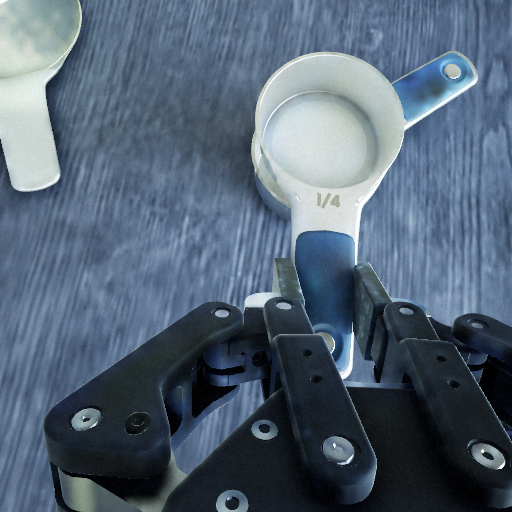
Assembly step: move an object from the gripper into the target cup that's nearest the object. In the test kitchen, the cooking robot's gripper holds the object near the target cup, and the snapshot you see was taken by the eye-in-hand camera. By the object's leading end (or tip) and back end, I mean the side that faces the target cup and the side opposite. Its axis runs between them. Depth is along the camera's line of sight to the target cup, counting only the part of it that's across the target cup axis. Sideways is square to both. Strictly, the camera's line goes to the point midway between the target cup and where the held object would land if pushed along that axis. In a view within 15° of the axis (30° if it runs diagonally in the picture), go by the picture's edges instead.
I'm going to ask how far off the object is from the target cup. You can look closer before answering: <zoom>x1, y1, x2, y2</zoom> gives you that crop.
<zoom>160, 0, 440, 280</zoom>
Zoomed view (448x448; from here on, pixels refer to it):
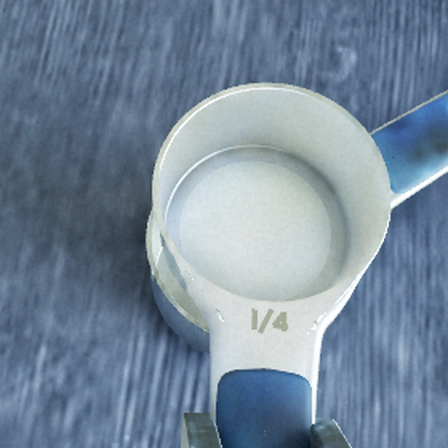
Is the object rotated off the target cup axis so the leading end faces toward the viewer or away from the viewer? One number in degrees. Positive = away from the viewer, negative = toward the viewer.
5
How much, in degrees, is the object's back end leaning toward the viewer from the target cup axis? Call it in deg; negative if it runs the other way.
5
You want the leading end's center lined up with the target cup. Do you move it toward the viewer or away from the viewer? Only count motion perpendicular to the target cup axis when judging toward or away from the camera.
away
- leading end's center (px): (254, 232)
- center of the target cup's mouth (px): (252, 243)
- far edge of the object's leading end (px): (293, 154)
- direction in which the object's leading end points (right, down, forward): [-0.03, 0.16, 0.99]
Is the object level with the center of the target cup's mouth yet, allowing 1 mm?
no
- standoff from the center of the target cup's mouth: 14.5 mm
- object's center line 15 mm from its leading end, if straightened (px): (268, 205)
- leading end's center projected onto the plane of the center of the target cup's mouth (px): (243, 255)
